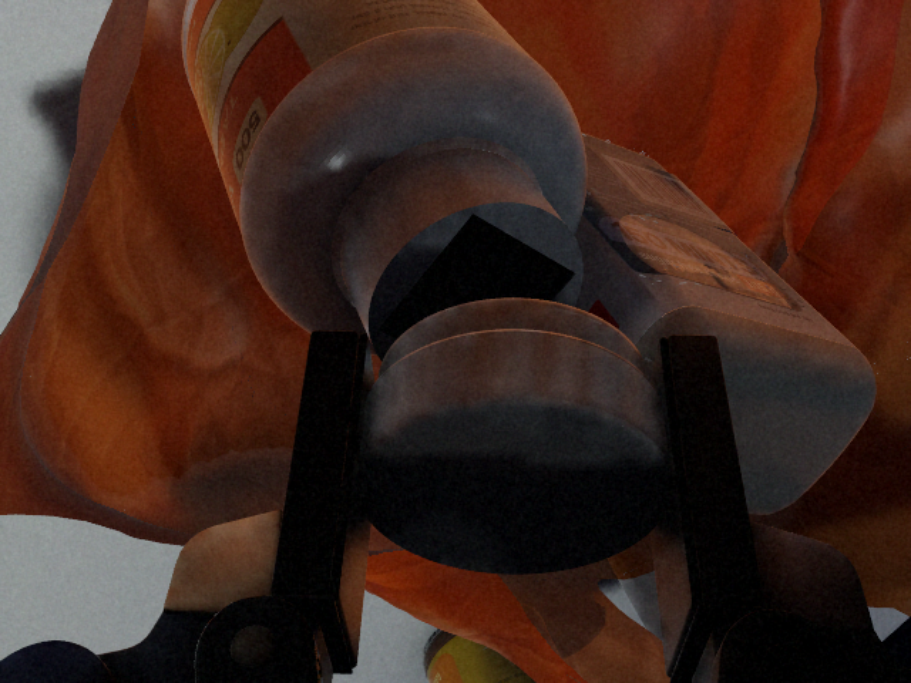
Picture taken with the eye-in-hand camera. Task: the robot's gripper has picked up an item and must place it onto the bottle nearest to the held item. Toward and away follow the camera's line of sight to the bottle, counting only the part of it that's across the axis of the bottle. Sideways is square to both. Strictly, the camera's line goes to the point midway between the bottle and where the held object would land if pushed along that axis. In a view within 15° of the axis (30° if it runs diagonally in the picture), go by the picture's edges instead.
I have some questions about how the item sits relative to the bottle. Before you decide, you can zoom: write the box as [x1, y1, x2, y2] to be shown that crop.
[250, 130, 720, 600]
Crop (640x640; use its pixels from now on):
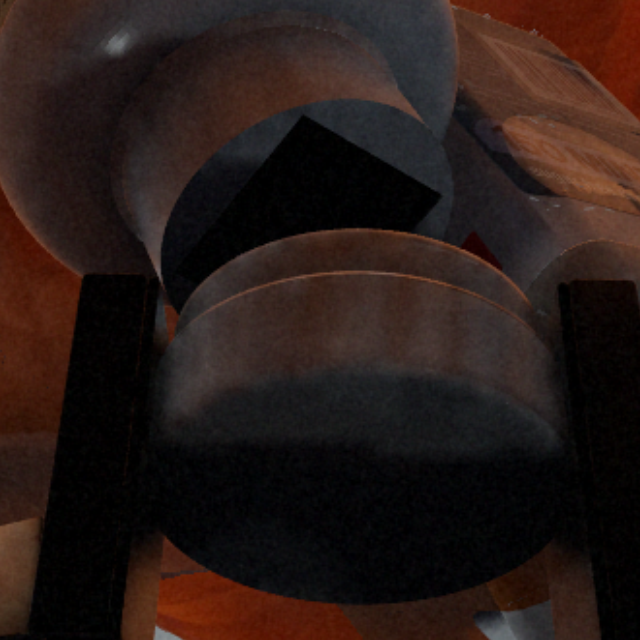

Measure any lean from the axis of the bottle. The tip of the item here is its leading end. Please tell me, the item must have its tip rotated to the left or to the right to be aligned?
To the left.

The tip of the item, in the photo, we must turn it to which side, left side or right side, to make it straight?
left

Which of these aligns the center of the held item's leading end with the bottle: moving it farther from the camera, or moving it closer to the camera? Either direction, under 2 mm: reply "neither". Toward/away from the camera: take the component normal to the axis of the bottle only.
Closer

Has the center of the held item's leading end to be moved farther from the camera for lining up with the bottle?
No

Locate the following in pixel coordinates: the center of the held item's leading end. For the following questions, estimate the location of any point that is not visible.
[356, 356]

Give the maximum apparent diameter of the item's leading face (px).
369

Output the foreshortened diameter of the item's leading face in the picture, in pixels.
230

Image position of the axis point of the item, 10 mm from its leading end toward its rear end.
[356, 439]

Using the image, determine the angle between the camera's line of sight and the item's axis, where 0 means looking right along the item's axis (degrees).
51.2

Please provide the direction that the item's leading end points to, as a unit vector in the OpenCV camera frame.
[0.04, -0.75, 0.66]

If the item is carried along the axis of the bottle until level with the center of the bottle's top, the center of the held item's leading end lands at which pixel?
[312, 281]

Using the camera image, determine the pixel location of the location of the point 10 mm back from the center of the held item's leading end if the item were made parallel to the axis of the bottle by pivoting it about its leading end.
[397, 426]
